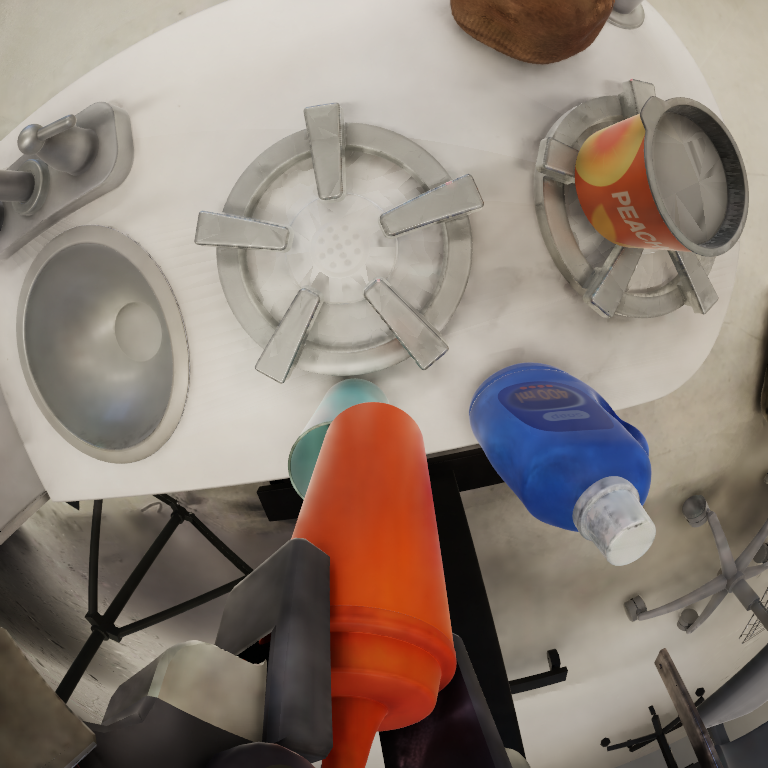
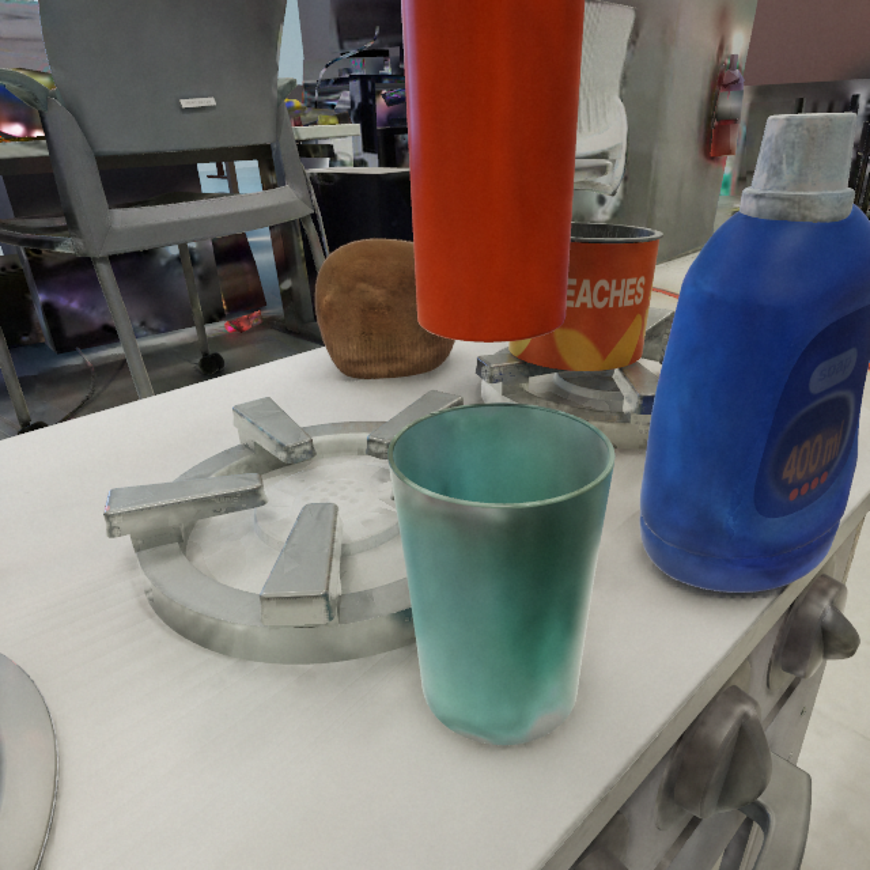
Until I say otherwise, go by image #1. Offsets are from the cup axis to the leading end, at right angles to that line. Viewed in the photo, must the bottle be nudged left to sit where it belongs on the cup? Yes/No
Yes
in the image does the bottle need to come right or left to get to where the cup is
left
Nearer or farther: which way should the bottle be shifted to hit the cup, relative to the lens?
Farther
